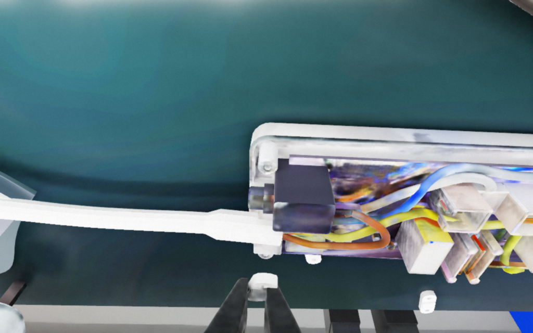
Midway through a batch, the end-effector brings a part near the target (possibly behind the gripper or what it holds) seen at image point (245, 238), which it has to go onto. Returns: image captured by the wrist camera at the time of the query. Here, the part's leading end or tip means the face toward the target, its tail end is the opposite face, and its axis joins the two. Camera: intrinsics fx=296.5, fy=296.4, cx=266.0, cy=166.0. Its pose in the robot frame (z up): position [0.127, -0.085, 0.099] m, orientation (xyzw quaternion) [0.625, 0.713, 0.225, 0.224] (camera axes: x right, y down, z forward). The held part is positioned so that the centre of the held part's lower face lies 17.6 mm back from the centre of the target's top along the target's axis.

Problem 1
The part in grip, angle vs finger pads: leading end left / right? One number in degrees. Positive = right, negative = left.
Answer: 0
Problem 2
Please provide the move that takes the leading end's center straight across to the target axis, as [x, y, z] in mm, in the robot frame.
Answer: [-0.3, -6.6, 0.0]
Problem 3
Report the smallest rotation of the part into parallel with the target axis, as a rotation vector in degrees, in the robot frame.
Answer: [2, -14, 0]
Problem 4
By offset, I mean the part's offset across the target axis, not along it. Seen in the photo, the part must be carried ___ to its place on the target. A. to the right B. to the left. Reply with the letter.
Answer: B
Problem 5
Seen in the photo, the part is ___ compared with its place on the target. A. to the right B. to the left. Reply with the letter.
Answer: A
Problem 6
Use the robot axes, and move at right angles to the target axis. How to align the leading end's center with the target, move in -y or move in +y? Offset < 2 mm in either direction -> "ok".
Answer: -y
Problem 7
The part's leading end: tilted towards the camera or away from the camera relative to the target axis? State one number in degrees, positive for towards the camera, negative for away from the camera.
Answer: +14
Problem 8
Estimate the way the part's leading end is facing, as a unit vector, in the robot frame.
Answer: [-0.25, -0.03, -0.97]
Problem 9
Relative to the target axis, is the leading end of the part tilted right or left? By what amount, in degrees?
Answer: 1° left
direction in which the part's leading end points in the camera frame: [0.03, -0.78, 0.62]
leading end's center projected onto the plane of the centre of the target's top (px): [262, 241]
